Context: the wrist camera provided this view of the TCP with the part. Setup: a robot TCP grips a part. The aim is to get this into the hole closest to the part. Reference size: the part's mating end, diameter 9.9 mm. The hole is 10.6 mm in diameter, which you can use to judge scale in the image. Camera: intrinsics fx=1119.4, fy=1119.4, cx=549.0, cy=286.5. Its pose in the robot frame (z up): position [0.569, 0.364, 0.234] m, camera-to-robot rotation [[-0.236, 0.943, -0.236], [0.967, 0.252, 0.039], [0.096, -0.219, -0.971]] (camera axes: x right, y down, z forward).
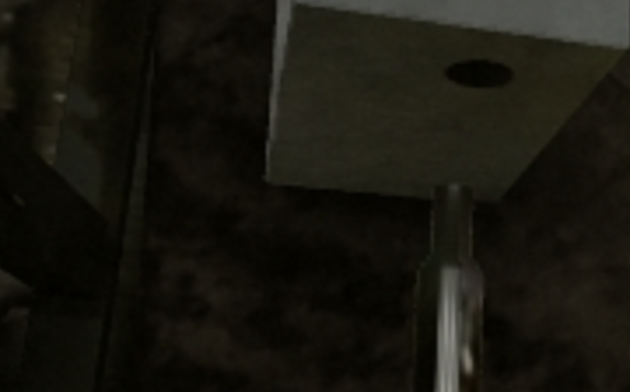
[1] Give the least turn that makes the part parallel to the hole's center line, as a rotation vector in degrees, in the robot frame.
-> [1, -4, 0]
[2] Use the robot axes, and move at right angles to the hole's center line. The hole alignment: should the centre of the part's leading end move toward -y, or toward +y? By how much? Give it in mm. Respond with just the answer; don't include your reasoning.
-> +y, 3.4 mm
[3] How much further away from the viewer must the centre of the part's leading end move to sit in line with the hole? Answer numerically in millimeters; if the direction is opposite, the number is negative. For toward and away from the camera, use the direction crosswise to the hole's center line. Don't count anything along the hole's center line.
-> 1.9
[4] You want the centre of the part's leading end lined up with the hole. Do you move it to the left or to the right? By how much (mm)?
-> Right, 3.5 mm
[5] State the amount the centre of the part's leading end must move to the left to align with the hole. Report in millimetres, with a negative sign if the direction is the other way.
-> -3.5
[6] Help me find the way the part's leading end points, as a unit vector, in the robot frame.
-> [-0.97, -0.22, 0.07]
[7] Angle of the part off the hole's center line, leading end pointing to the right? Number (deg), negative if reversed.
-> 0
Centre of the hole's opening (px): (479,74)
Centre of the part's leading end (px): (453,189)
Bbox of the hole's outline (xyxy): [445, 60, 513, 87]
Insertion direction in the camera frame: [0.01, -0.98, 0.22]
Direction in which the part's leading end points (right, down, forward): [0.02, -0.99, 0.15]
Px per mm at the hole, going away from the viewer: 2.6
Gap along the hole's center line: 19.4 mm
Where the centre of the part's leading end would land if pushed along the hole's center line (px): (457,68)
